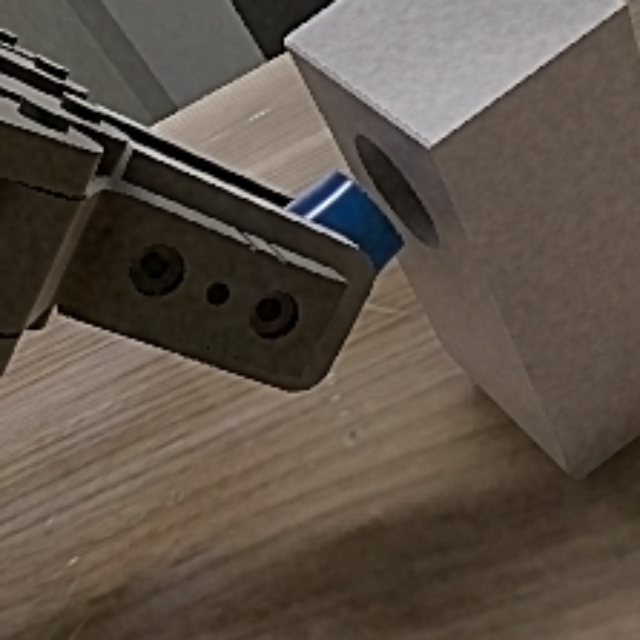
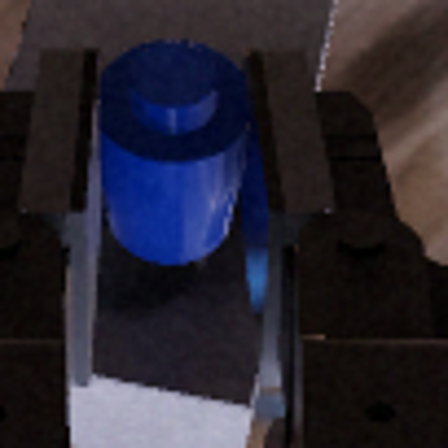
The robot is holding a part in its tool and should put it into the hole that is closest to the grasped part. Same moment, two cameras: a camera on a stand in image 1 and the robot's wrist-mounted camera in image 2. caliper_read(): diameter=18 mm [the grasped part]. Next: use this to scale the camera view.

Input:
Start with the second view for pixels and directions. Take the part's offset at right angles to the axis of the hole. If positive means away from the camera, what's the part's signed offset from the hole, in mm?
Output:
+2.0 mm

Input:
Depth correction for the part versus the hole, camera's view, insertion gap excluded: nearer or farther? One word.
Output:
nearer

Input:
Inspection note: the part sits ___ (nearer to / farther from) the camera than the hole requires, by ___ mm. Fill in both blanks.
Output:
Farther from, 2.0 mm

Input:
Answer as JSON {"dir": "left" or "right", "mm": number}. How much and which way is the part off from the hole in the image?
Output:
{"dir": "right", "mm": 5.0}

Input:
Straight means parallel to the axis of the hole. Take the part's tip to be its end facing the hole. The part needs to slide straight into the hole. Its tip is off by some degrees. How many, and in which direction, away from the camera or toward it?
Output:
7 degrees, toward the camera.

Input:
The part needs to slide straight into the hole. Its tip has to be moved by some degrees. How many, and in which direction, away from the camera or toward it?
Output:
7 degrees, away from the camera.

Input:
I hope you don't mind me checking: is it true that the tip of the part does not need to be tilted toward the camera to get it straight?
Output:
Yes
